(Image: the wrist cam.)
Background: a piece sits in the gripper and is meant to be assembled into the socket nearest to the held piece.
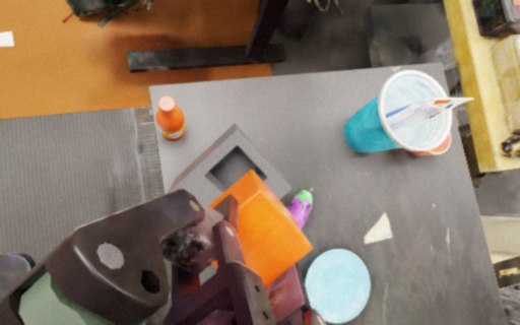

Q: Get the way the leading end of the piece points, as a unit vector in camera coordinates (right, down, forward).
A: [-0.12, -0.22, 0.97]

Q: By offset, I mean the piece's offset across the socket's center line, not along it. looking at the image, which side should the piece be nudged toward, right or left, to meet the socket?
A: left

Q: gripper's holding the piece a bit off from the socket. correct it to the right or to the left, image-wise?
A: to the left

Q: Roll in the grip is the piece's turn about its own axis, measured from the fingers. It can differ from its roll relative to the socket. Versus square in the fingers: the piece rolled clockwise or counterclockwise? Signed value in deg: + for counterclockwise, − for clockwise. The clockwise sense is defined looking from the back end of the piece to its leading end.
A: -1

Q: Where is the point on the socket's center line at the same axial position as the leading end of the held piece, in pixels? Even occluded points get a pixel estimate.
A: [242, 227]

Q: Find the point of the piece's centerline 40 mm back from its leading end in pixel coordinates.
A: [254, 243]

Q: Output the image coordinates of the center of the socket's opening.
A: [236, 176]

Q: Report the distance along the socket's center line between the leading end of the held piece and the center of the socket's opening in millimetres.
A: Unclear from this far: roughly 94 to 126 mm. A closer look would settle it.

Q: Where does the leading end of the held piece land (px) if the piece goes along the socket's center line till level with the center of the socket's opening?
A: [240, 168]

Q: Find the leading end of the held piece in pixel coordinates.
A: [248, 215]

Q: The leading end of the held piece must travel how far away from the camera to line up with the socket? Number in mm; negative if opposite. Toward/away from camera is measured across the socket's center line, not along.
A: +8.2

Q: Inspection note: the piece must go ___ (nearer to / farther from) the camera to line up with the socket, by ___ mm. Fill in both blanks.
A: Farther from, 8.2 mm
